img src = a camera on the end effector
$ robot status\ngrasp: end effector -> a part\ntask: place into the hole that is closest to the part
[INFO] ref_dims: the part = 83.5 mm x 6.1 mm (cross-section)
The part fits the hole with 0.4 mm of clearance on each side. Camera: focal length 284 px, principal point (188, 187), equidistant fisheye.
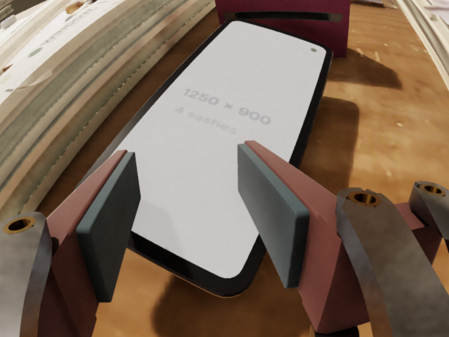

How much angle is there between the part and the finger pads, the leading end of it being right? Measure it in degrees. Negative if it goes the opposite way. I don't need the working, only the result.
32

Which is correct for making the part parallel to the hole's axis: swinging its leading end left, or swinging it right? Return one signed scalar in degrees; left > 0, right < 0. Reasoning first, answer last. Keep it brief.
Leading end at (281, 32)
50 mm back along its center line: (261, 63)
If it were straight, that would be at (278, 65)
The difference has a component of 17.7 px left
At about 1.6 px/mm, that's 17.7 / 1.6 = 11.1 mm
Its tail end leans asin(11.1 / 50) = 13° that way, so its leading end points right
=> 13

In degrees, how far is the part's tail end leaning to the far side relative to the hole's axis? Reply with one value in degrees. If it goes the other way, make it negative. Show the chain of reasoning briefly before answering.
Leading end at (281, 32)
50 mm back along its center line: (261, 63)
If it were straight, that would be at (278, 65)
The difference has a component of 0.8 px to the far side
At about 1.33 px/mm, that's 0.8 / 1.33 = 0.6 mm
Its tail end leans asin(0.6 / 50) = 1° that way, so its leading end points to the near side
=> 1

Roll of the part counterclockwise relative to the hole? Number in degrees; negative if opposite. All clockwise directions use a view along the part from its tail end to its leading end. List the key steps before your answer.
Across its leading end, its midline runs from (238, 20) to (325, 48)
Matched to the hole, that would run from (238, 29) to (327, 39)
So it's rolled about 13° clockwise
=> -13

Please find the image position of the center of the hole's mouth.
(282, 15)

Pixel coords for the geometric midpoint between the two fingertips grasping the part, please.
(187, 171)

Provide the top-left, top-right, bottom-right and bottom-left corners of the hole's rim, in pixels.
(234, 12), (331, 13), (331, 20), (235, 19)

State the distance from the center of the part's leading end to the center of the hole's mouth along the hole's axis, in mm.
37.7 mm

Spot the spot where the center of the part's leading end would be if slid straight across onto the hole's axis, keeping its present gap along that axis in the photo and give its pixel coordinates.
(281, 32)

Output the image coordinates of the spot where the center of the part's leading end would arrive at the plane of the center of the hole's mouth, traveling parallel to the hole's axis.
(282, 15)
